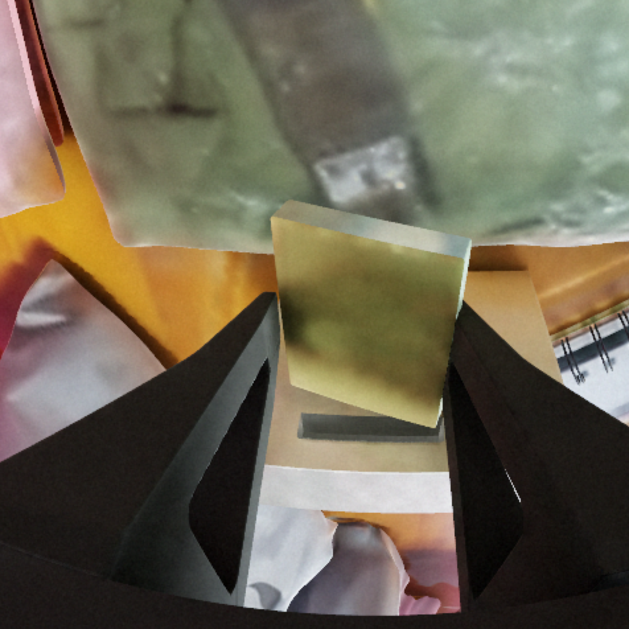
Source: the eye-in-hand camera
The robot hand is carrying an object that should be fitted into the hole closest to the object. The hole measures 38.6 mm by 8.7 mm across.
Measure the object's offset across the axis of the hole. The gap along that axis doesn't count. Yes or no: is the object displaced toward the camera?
Yes

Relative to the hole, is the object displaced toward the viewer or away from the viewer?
Toward the viewer

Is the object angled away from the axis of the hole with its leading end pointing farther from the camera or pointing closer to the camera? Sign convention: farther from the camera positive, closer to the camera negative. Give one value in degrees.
-1

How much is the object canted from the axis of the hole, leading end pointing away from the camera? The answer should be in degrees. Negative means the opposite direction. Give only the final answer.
-1

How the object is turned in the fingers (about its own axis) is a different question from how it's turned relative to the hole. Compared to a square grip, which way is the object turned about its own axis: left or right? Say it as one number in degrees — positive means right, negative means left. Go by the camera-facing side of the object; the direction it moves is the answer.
-21

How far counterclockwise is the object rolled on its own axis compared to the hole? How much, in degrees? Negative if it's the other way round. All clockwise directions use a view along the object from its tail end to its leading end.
-19

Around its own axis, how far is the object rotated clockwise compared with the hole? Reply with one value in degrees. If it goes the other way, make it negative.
19

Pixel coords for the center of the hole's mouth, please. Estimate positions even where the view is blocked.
(370, 429)

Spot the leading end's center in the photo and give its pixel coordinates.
(365, 398)

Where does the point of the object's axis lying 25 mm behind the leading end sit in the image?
(366, 327)

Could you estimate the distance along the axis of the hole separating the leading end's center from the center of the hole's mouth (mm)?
15.7

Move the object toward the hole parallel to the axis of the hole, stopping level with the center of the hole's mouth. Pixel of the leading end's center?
(364, 431)
